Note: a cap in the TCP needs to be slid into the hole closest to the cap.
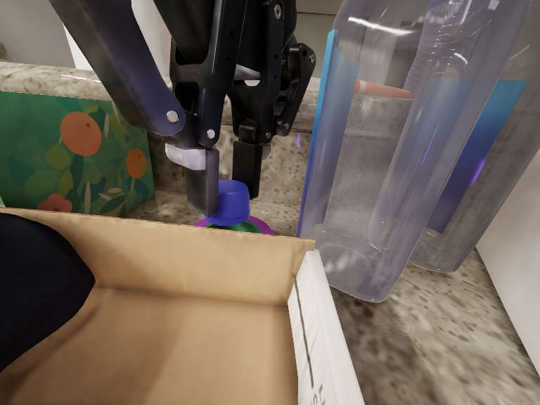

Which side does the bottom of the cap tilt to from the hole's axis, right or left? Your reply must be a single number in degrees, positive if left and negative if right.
0
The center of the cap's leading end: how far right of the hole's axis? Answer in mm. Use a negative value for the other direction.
-2.9
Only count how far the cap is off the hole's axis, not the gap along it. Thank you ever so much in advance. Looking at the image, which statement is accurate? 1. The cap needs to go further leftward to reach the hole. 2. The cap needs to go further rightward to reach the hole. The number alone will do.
2
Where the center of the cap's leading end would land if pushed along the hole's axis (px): x=227, y=229
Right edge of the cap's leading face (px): x=250, y=214
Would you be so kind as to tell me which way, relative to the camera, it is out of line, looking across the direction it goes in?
Away from the camera
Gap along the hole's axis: 11.8 mm
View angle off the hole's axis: 57°
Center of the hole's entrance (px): x=231, y=232
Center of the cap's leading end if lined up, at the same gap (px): x=231, y=217
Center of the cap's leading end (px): x=227, y=214
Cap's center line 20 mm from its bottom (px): x=227, y=187
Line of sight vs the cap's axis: 62°
